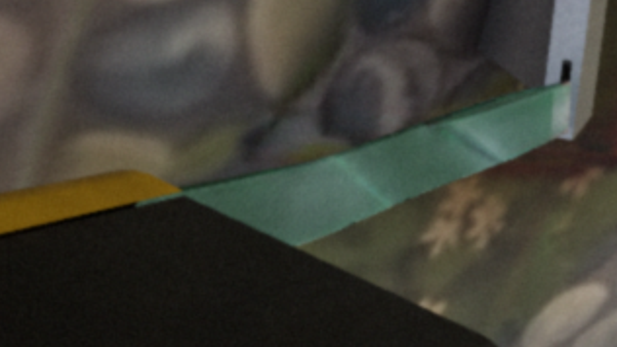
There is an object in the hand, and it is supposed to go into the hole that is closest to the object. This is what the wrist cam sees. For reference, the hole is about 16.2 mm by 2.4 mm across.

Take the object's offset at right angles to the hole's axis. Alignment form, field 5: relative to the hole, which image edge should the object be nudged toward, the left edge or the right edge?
Left edge
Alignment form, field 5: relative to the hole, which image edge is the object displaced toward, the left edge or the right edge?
Right edge
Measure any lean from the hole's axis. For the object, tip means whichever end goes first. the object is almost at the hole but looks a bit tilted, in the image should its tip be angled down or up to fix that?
its tip should be angled up.
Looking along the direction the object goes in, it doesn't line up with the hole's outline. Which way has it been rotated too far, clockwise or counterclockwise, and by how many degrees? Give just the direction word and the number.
counterclockwise 6
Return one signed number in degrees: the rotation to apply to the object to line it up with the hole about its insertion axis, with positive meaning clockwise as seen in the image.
6
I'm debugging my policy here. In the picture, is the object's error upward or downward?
Downward
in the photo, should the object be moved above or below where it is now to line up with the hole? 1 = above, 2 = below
1
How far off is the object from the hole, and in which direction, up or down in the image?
4 mm down
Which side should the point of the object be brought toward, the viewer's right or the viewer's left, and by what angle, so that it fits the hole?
The viewer's left, 5°
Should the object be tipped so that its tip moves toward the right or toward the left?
Its tip should move toward the left.
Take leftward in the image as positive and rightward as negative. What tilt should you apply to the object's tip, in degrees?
5°
